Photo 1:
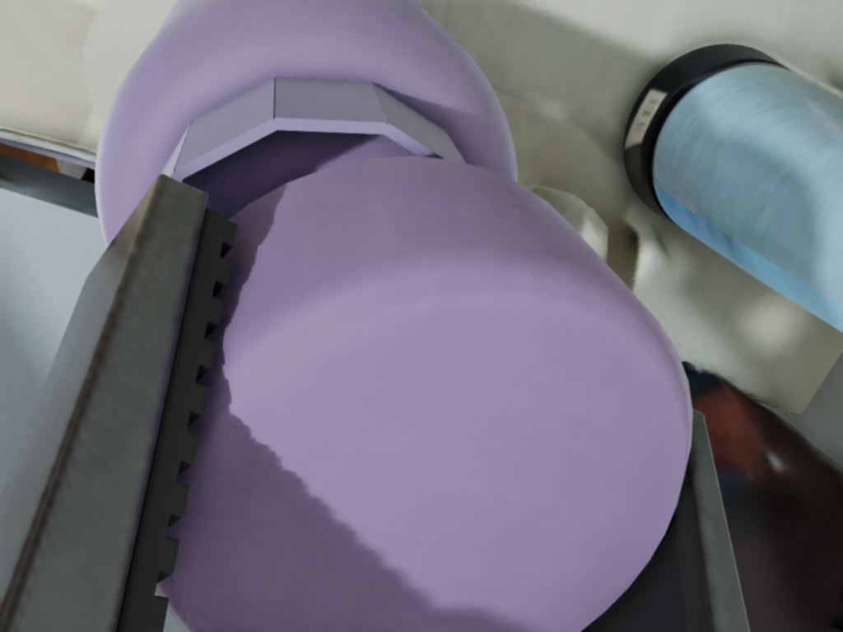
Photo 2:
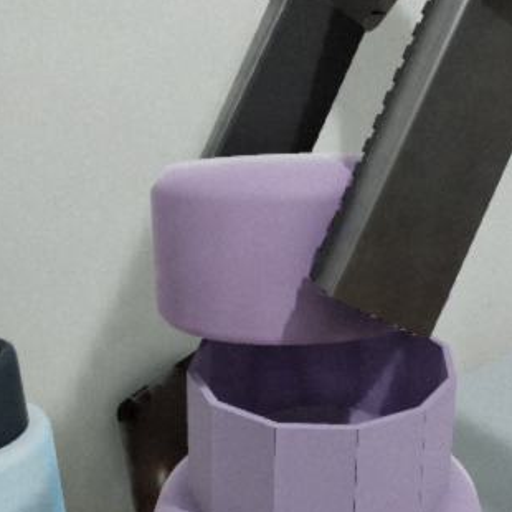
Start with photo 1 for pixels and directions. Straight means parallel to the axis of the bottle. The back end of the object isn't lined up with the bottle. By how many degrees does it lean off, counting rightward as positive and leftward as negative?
+6°
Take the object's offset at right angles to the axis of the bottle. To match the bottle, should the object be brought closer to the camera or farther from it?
Closer
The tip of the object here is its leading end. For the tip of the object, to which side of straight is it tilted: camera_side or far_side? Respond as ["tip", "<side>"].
["tip", "camera_side"]
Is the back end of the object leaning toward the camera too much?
No
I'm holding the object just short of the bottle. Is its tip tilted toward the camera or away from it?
Toward the camera.
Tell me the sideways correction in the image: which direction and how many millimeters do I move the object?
Left, 6.0 mm
